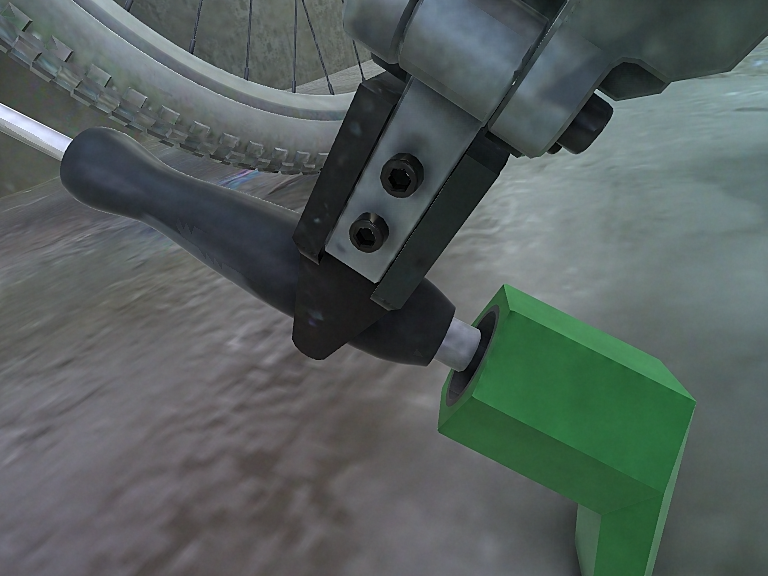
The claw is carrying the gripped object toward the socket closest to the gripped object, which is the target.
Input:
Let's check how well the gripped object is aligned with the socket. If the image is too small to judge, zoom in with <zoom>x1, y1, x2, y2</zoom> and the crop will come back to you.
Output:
<zoom>100, 50, 570, 520</zoom>
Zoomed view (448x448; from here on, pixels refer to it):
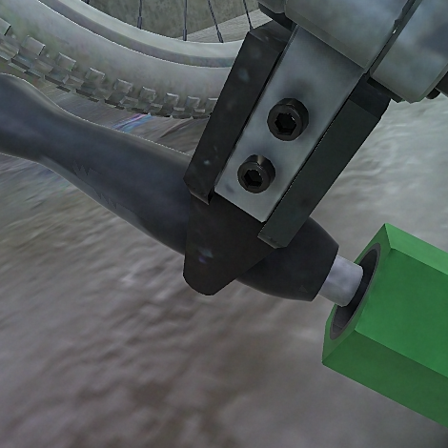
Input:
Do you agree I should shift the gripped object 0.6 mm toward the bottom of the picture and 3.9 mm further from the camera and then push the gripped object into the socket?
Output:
Yes. It's already straight, so go ahead.
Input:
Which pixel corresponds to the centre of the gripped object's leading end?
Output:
(353, 287)
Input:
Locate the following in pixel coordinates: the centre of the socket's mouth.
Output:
(354, 290)
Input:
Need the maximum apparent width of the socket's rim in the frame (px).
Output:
93
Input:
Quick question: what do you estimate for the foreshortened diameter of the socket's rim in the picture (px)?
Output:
20
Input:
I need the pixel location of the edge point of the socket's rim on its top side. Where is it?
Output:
(374, 248)
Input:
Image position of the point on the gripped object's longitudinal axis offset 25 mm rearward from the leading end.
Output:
(257, 239)
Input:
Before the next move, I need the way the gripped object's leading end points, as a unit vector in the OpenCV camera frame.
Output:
[0.90, 0.44, -0.03]
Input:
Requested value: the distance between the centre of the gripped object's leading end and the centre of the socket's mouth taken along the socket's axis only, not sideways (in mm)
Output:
1.2
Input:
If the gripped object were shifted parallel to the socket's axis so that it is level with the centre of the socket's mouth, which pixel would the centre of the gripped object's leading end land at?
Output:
(358, 289)
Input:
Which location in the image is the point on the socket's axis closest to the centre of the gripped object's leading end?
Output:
(349, 288)
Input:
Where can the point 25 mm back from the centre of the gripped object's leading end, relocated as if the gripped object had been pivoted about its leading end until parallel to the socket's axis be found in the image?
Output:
(257, 239)
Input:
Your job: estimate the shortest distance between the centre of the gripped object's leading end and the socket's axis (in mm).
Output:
4.0
